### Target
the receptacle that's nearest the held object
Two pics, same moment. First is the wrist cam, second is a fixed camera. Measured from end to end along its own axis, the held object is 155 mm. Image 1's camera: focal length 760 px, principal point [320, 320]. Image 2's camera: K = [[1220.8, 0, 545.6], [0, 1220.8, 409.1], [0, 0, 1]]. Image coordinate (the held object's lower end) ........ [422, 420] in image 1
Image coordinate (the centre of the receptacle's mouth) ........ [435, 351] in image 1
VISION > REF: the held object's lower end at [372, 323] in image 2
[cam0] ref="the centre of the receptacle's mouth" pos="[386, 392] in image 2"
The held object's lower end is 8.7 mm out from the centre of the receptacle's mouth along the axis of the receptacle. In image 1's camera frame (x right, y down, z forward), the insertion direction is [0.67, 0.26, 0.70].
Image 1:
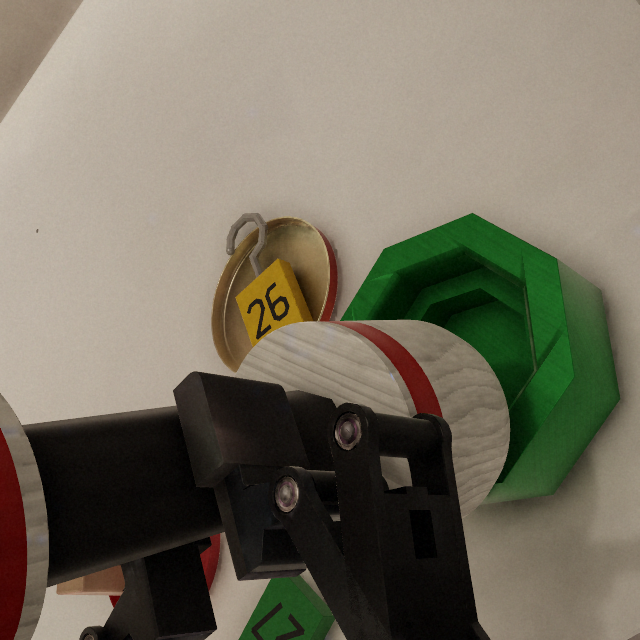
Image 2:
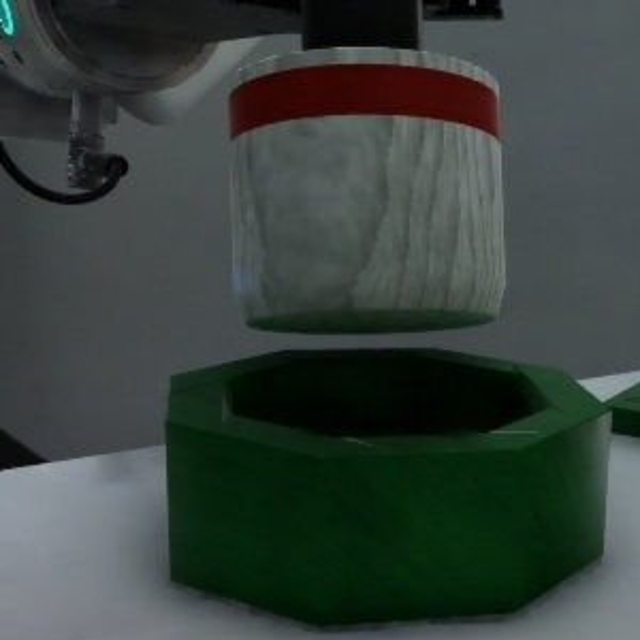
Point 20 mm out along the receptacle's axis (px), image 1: [392, 333]
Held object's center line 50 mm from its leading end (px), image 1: [296, 448]
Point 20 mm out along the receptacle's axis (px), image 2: [388, 282]
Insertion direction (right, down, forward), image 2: [-0.05, 0.97, 0.25]
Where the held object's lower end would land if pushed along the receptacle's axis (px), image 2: [372, 366]
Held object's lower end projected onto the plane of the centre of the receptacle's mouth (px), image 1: [441, 426]

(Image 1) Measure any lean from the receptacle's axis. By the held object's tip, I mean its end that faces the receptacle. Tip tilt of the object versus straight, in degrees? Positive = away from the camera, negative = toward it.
+9°

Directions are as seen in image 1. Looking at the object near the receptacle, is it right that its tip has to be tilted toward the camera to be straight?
Yes

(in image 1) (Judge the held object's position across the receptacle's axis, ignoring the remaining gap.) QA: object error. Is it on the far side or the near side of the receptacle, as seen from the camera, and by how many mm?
Near side, 10.0 mm

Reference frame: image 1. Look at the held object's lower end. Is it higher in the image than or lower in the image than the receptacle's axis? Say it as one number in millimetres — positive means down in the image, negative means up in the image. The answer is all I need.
18.5

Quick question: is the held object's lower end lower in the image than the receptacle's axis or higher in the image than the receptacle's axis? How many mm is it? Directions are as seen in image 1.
Lower, 18.5 mm

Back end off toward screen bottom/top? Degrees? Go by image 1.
Toward screen bottom, 14°

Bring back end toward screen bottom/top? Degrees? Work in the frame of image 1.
Toward screen top, 14°
